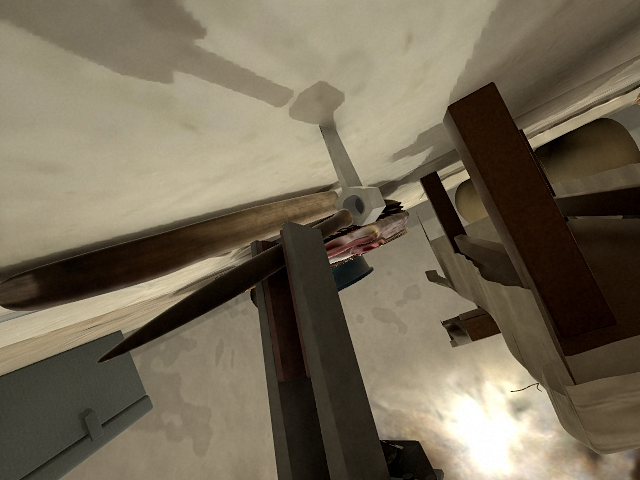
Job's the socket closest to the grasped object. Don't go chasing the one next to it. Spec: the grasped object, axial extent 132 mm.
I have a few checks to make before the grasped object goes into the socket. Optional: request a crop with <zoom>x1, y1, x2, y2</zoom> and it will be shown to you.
<zoom>300, 180, 400, 280</zoom>
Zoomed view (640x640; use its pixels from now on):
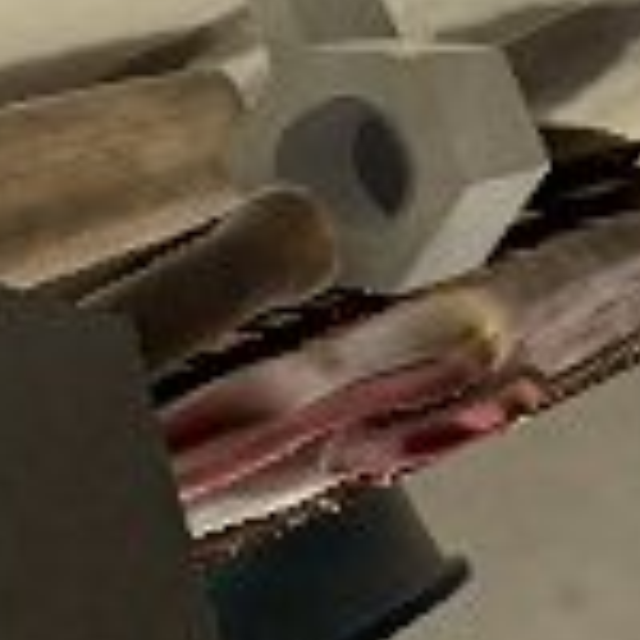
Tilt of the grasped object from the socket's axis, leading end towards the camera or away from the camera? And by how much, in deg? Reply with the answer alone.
1.7° away
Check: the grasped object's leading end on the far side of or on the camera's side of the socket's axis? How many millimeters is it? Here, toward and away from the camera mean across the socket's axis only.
3.2 mm to the far side
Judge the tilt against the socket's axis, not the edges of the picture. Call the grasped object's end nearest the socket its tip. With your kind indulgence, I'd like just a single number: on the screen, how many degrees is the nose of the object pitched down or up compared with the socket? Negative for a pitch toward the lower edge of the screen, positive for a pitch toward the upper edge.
+7.1°
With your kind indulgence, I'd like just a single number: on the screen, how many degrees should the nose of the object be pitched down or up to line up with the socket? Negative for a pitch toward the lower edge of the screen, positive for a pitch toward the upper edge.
-7.1°
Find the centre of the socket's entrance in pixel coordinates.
x=340, y=169
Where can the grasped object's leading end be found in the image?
x=288, y=241
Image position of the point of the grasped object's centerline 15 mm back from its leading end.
x=220, y=281
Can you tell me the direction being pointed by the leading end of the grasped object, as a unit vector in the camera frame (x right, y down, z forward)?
[0.47, -0.30, 0.83]
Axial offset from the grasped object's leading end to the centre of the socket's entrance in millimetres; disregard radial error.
7.5 mm
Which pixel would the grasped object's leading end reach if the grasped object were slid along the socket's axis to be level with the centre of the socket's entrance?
x=323, y=232
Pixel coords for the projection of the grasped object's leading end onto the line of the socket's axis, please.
x=305, y=176
